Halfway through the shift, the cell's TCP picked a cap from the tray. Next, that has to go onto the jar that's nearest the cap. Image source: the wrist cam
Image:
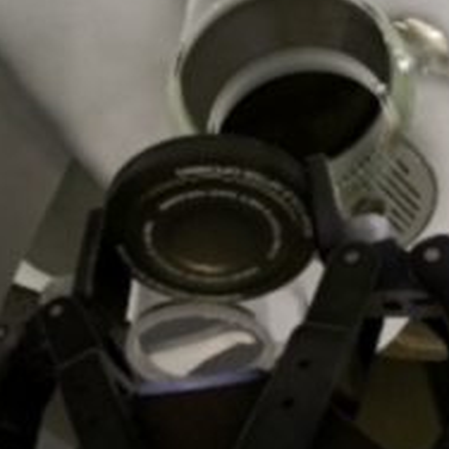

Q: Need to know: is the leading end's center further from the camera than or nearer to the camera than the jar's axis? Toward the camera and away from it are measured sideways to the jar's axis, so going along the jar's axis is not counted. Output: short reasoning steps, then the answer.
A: Leading end at [213, 219], jar at [306, 155]
Gap along the axis ≈ 4.4 mm
Pushed straight on, it lands at [213, 210]
Its miss has a component of 46.3 px further from the camera
Scale that way ≈ 2.61 px/mm
Offset = 46.3 / 2.61 = 17.7 mm
Answer: Further

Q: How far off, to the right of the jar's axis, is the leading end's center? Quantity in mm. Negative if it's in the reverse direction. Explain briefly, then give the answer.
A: Leading end at [213, 219], jar at [306, 155]
Gap along the axis ≈ 4.4 mm
Pushed straight on, it lands at [213, 210]
Its miss has a component of 97.9 px to the left
Scale that way ≈ 3.24 px/mm
Offset = 97.9 / 3.24 = 30.2 mm
Answer: -30.2

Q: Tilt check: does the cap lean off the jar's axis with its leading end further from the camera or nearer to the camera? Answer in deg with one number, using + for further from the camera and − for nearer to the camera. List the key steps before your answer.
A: Leading end at [213, 219]
10 mm back along its center line: [212, 241]
If it were straight, that would be at [212, 239]
The difference has a component of 2.7 px further from the camera
At about 2.51 px/mm, that's 2.7 / 2.51 = 1.1 mm
Its tail end leans asin(1.1 / 10) = 6° that way, so its leading end points nearer to the camera
Answer: -6

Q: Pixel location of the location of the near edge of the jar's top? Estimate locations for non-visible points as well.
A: [301, 63]

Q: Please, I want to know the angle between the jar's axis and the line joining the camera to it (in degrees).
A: 32°

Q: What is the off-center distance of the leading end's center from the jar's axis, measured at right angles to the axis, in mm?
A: 35.0 mm
